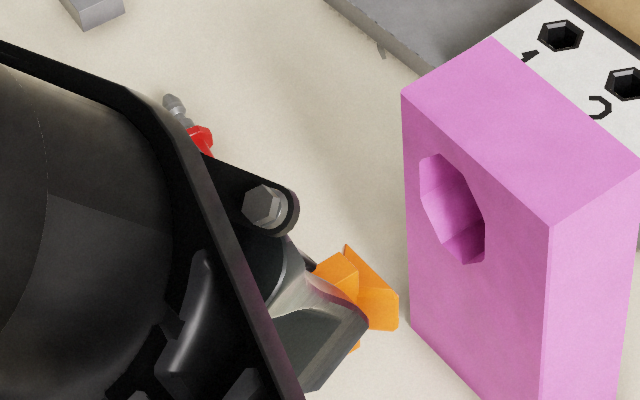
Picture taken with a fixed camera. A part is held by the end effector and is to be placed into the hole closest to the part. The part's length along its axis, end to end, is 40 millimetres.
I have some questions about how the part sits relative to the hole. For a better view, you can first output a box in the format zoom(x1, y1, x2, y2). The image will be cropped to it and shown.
zoom(300, 80, 550, 330)
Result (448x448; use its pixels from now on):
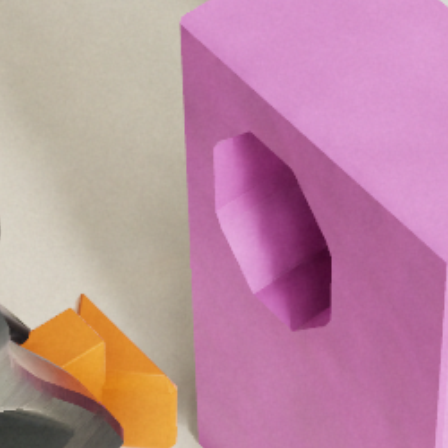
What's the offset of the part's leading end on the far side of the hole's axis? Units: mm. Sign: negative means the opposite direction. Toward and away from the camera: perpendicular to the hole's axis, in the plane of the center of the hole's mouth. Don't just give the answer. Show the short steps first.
Leading end at (131,368), hole at (271,234)
Gap along the axis ≈ 22.8 mm
Pushed straight in, it lands at (273,277)
Its miss has a component of 22.2 px further from the camera
Scale that way ≈ 3.12 px/mm
Offset = 22.2 / 3.12 = 7.1 mm
=> 7.1
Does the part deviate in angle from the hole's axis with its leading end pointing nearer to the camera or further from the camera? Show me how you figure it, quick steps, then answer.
Leading end at (131,368)
10 mm back along its center line: (67,408)
If it were straight, that would be at (67,409)
The difference has a component of 1.1 px nearer to the camera
At about 2.51 px/mm, that's 1.1 / 2.51 = 0.4 mm
Its back end leans asin(0.4 / 10) = 2° that way, so its leading end points further from the camera
=> Further
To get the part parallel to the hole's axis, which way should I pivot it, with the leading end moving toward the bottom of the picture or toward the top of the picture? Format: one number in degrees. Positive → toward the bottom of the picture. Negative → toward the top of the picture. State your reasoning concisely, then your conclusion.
Leading end at (131,368)
10 mm back along its center line: (67,408)
If it were straight, that would be at (67,409)
The difference has a component of 1.1 px toward the top of the picture
At about 8.11 px/mm, that's 1.1 / 8.11 = 0.1 mm
Its back end leans asin(0.1 / 10) = 1° that way, so its leading end points toward the bottom of the picture
=> -1
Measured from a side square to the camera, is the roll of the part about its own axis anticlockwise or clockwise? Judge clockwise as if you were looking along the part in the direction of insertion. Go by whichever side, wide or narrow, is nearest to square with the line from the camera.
Anticlockwise
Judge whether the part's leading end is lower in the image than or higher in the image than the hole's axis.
Lower
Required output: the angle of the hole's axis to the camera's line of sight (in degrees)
67
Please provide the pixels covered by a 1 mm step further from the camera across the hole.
3.2
